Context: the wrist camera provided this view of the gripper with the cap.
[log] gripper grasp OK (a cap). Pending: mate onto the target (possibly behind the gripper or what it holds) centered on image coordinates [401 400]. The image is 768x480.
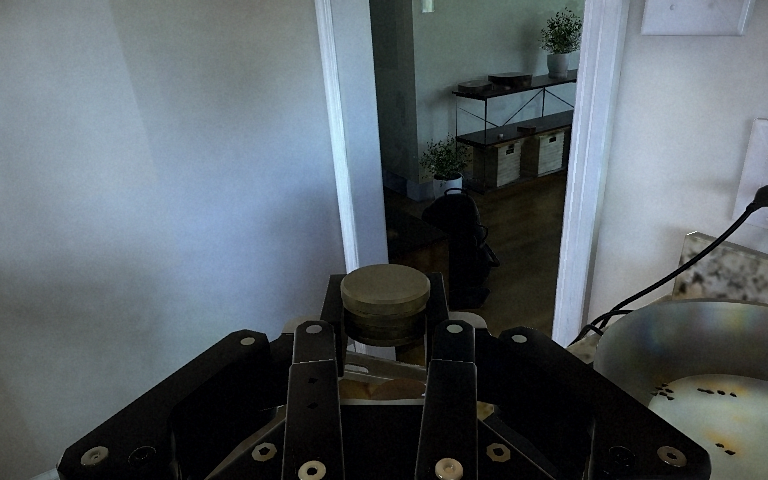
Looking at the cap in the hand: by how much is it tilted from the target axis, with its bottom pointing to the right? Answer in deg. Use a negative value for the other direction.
-3
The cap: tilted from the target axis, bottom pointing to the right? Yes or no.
no
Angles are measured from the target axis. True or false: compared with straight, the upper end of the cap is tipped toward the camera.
False
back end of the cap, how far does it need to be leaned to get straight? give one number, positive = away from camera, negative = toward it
-5°
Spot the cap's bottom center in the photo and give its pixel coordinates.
(385, 323)
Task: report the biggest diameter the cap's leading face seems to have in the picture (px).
86
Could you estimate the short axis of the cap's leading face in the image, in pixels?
44
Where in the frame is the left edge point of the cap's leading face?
(342, 324)
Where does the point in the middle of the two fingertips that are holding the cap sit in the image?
(386, 296)
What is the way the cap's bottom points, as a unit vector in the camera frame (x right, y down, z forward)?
[0.01, 0.94, 0.35]
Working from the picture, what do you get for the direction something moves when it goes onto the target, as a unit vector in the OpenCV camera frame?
[0.07, 0.90, 0.43]
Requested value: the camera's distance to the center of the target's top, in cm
19.9 cm
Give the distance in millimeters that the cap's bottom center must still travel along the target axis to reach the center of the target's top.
36.1 mm
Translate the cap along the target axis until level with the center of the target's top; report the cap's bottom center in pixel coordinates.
(392, 400)
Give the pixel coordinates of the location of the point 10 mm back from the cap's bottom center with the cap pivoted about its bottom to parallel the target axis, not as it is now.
(383, 299)
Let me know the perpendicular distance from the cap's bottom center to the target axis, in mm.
3.8
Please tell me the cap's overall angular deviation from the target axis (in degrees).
6
